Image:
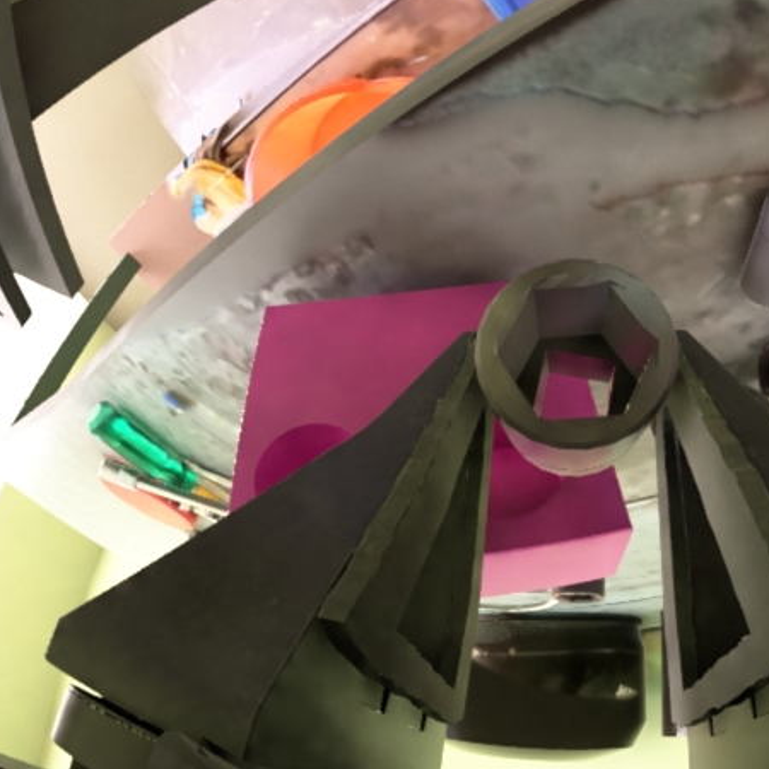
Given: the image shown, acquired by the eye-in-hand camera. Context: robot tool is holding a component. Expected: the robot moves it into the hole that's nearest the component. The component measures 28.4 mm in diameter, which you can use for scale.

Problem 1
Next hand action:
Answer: Tilt the component's tail end 3° to the right and 20° further from the camera, pivoting on its leading end. Shift the component 16.3 mm to the left and 1.7 mm further from the camera. Then slide it straight in.

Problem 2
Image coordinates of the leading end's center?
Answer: x=573, y=407

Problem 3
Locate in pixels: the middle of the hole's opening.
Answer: x=500, y=459

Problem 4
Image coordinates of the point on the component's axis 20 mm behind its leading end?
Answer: x=575, y=381

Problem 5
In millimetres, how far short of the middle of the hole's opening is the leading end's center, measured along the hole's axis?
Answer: 25.3 mm

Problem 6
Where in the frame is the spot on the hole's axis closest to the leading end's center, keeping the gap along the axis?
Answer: x=493, y=402

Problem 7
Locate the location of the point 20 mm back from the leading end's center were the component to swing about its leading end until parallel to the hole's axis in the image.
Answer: x=578, y=345

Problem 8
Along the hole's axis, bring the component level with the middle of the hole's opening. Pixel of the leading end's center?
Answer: x=569, y=463
